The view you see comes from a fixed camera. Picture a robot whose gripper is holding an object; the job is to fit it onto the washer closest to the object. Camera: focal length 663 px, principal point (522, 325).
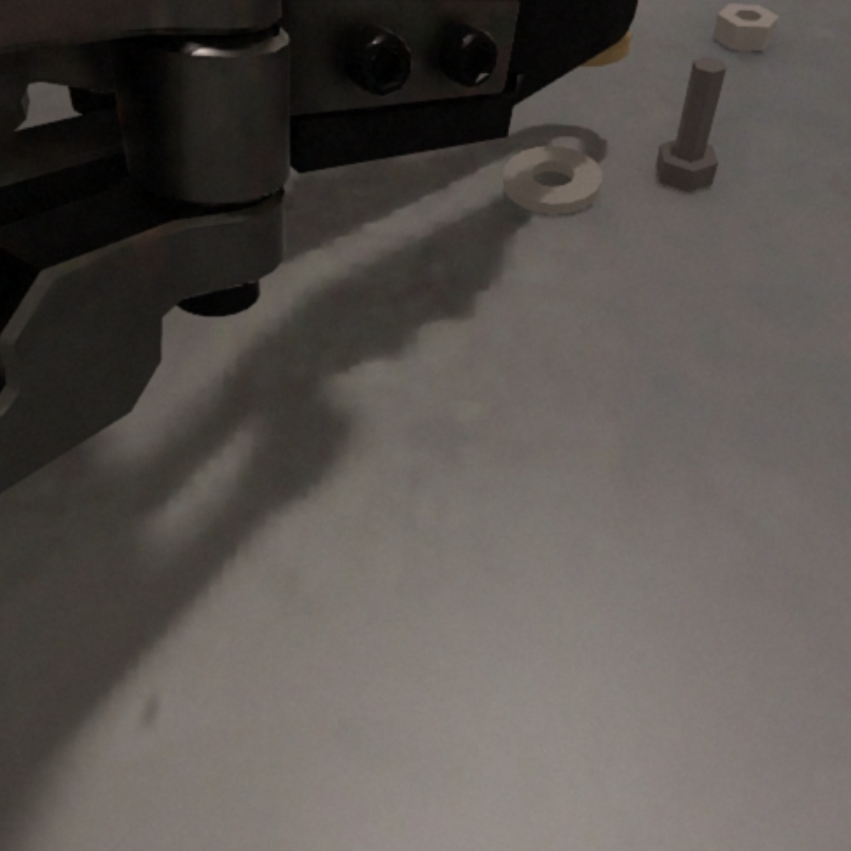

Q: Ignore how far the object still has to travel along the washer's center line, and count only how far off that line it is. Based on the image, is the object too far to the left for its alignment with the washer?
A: No
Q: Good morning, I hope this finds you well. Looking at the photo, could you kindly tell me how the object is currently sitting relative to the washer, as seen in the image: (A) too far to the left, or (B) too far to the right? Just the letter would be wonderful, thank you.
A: B
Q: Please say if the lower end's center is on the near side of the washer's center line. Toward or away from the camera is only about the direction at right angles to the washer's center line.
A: No
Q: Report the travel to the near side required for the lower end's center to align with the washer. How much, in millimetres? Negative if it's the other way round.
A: 11.3
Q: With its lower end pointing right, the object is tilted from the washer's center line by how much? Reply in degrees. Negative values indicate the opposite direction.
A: 1
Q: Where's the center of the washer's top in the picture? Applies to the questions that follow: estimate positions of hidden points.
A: (552, 173)
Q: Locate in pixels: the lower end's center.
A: (584, 45)
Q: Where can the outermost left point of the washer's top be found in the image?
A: (503, 170)
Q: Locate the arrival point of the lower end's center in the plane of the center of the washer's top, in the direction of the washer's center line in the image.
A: (576, 136)
